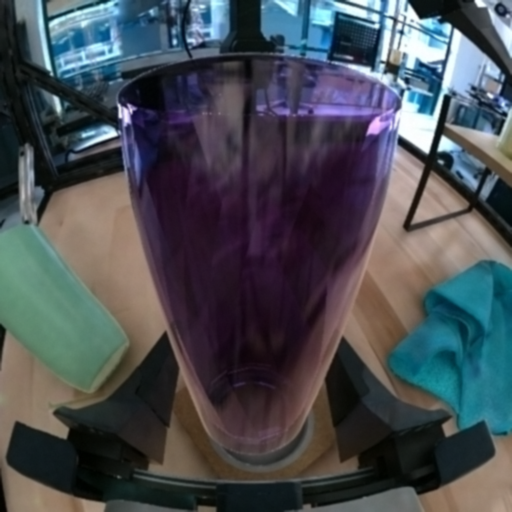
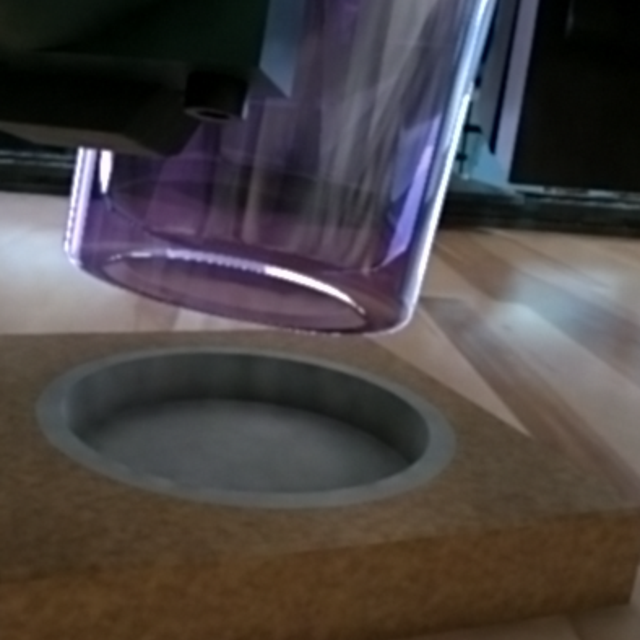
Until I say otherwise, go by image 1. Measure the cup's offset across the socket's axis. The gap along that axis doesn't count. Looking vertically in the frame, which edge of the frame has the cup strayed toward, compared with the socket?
The top edge

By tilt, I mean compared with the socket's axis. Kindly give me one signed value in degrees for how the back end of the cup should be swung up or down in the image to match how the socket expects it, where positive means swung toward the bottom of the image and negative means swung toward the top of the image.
+25°

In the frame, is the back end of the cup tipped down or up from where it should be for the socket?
up

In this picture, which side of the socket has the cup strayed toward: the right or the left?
It has strayed toward the left.

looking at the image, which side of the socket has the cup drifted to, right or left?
left

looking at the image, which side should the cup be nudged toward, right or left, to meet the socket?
right
